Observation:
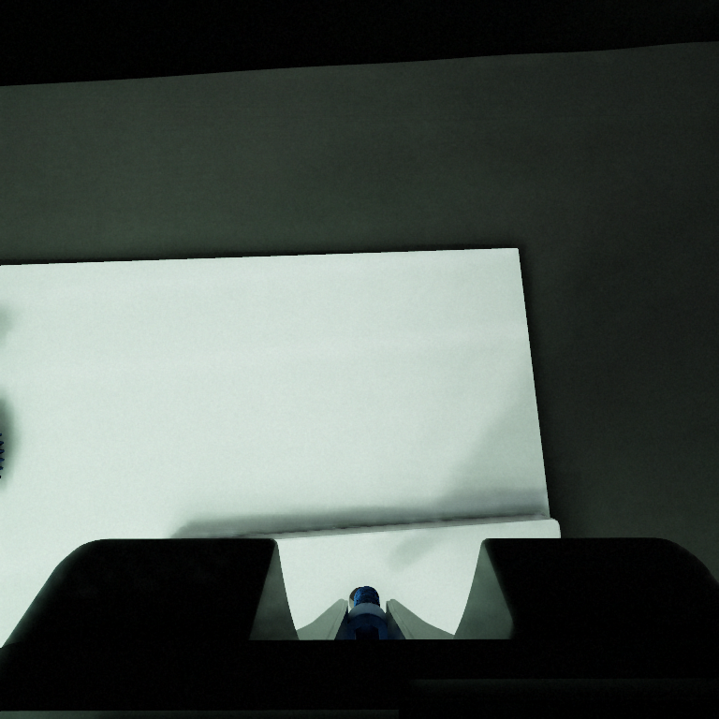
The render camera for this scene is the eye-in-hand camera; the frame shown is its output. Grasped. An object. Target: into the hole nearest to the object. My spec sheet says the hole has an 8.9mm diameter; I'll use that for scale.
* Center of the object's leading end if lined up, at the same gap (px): (365, 613)
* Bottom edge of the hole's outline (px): (361, 614)
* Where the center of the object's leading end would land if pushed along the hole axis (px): (363, 586)
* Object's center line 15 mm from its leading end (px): (366, 617)
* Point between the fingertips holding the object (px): (364, 611)

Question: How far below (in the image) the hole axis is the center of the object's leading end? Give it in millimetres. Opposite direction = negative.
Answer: -4.7
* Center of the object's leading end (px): (366, 598)

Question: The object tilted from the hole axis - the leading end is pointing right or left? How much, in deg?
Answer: 5° right

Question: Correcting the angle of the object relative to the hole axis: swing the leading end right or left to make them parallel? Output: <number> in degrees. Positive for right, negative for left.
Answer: -5

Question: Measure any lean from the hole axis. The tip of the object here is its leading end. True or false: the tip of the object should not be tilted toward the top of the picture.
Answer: True

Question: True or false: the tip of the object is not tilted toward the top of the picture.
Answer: False
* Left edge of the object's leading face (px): (353, 598)
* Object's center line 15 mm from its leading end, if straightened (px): (370, 612)
